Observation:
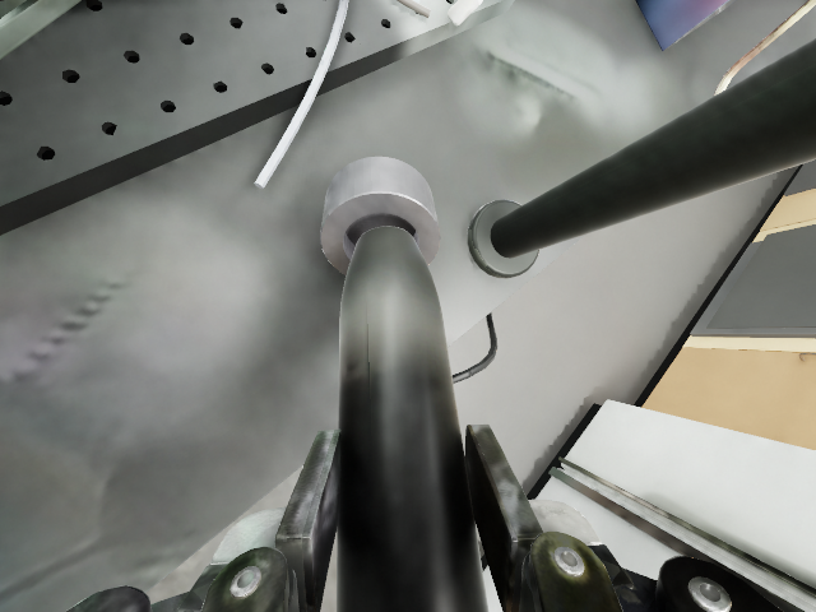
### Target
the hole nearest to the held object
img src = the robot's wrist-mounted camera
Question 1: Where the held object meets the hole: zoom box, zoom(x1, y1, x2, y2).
zoom(210, 120, 680, 590)
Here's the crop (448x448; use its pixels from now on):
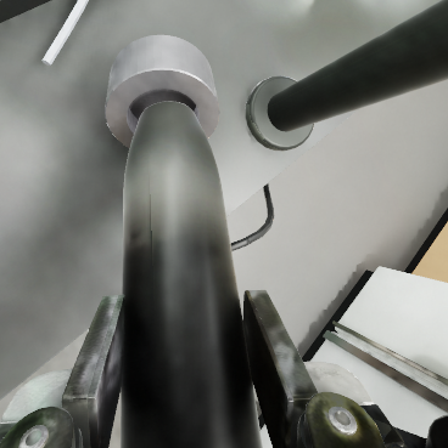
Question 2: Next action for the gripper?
Swing the held object's tail end 11 degrees toward the camera, pivoting on its leading end. Move the held object 2 mm left and 3 mm away from the camera. Then guide it straight in.
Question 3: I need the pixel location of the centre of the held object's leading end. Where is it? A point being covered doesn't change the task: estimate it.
[167, 117]
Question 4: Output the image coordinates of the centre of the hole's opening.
[163, 119]
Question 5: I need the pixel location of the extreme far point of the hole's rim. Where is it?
[164, 144]
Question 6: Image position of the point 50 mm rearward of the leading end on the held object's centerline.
[175, 223]
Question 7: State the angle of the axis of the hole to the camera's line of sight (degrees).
42 degrees
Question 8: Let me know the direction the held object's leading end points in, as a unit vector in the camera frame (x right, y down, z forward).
[-0.09, -0.89, 0.44]
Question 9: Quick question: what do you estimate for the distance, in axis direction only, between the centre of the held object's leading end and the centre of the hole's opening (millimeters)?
3 mm
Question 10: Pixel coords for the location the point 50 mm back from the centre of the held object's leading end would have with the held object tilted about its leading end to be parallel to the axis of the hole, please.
[172, 213]
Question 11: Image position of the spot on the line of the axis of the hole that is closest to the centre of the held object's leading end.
[163, 123]
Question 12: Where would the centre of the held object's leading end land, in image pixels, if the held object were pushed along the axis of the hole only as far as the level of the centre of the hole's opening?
[167, 113]
